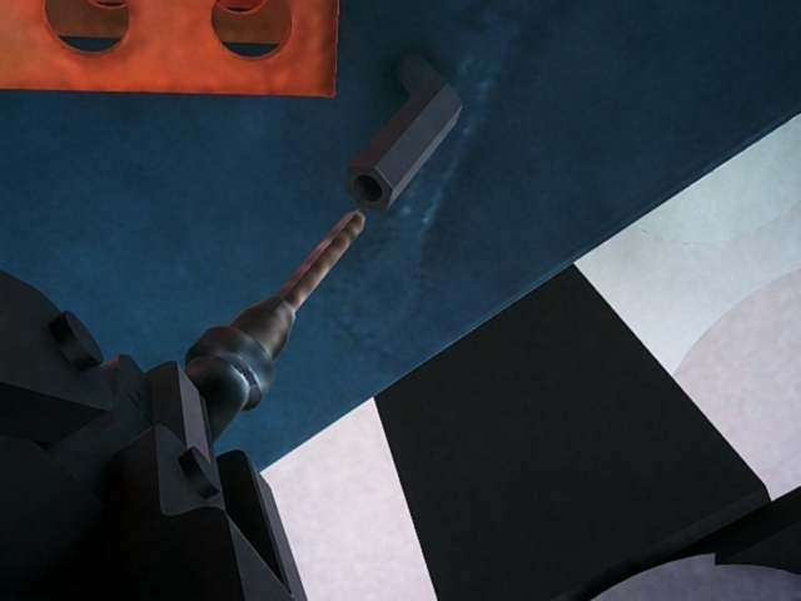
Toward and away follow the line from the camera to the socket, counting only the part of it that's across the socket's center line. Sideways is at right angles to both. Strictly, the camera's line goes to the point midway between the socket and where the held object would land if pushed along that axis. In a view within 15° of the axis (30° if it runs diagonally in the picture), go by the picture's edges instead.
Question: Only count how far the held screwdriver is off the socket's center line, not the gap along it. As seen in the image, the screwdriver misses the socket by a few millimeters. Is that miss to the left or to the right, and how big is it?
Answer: To the right, 2.2 mm
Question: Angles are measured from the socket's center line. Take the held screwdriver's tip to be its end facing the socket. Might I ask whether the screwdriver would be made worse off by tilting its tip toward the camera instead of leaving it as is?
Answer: No
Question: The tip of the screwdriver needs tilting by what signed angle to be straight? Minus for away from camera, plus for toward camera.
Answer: +6°
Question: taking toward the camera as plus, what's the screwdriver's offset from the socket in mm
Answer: +4.2 mm
